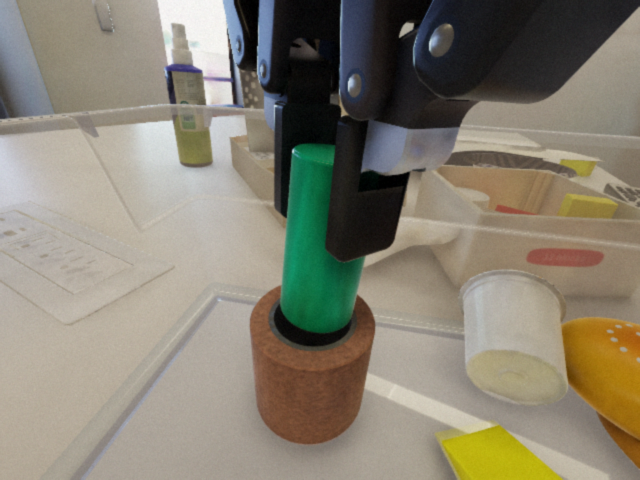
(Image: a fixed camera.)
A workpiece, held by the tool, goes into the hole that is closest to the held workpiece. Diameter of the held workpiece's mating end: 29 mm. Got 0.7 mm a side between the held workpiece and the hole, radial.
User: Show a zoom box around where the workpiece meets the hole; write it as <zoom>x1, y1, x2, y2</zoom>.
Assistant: <zoom>260, 240, 410, 390</zoom>
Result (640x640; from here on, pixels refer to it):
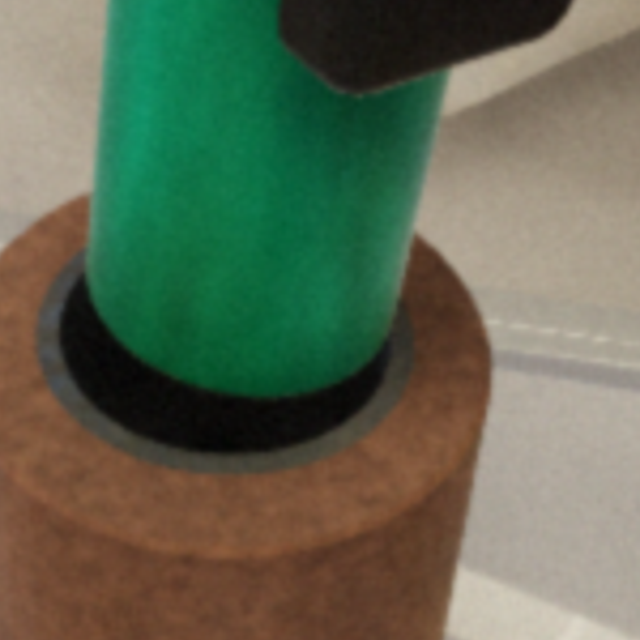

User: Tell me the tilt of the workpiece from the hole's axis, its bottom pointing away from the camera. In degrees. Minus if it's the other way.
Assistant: -1

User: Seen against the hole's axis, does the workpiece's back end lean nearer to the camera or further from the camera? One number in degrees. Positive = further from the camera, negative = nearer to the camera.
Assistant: 1

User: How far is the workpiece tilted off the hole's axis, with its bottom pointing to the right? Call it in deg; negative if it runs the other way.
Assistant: -5

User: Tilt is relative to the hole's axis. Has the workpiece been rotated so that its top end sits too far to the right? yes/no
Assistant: yes

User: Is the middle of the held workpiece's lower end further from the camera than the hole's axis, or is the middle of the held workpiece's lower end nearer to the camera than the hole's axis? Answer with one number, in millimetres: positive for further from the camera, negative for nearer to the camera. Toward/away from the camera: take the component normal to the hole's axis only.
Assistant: 1.8

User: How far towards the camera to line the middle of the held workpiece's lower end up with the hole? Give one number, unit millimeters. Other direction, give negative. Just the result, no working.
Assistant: 1.8

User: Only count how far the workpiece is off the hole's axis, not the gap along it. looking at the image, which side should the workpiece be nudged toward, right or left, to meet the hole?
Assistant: left

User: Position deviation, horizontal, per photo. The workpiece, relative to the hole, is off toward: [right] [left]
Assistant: Right

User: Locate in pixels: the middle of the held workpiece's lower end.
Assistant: (239, 286)

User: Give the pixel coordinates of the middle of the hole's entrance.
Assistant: (226, 323)

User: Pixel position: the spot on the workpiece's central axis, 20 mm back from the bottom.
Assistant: (271, 105)

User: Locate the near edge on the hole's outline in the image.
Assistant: (218, 455)

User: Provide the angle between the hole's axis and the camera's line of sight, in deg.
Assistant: 47 deg

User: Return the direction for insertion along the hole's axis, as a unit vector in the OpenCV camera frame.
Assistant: [-0.05, 0.88, 0.48]

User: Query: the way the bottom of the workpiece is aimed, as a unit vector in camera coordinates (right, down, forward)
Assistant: [-0.14, 0.88, 0.46]

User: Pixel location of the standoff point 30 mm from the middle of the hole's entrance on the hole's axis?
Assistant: (241, 43)

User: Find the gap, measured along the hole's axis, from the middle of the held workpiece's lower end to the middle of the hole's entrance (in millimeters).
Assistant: 2.9 mm

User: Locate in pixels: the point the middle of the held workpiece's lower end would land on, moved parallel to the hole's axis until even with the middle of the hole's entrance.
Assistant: (238, 310)
